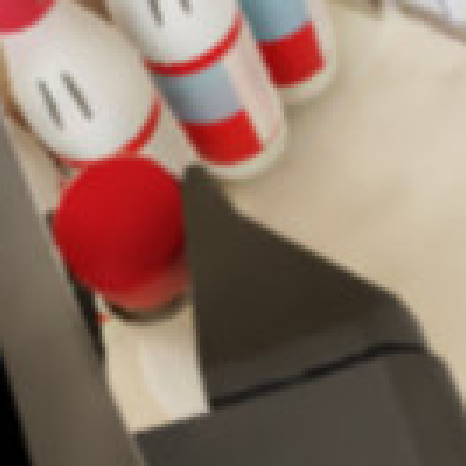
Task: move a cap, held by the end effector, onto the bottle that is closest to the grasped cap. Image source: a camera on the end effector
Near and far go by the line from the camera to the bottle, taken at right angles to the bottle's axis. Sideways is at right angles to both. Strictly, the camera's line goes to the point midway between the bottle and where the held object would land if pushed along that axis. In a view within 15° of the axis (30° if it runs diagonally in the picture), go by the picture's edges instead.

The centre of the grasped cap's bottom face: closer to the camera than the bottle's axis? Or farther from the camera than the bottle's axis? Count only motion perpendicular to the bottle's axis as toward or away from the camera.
farther

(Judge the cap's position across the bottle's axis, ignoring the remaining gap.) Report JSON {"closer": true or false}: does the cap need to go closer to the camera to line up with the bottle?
{"closer": true}

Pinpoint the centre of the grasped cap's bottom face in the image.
(141, 241)

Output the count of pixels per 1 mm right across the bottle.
5.5

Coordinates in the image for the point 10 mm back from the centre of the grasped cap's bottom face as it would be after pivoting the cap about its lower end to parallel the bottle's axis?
(121, 216)

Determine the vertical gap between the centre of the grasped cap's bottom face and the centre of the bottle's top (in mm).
2.8

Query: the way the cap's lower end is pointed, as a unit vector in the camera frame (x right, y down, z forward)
[0.28, 0.47, 0.84]

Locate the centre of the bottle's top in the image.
(150, 269)

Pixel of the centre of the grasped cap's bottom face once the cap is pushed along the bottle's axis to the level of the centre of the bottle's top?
(147, 247)

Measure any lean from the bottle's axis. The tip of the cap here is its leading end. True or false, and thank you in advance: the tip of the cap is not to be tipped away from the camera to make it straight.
True

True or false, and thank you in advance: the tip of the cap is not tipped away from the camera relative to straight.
False
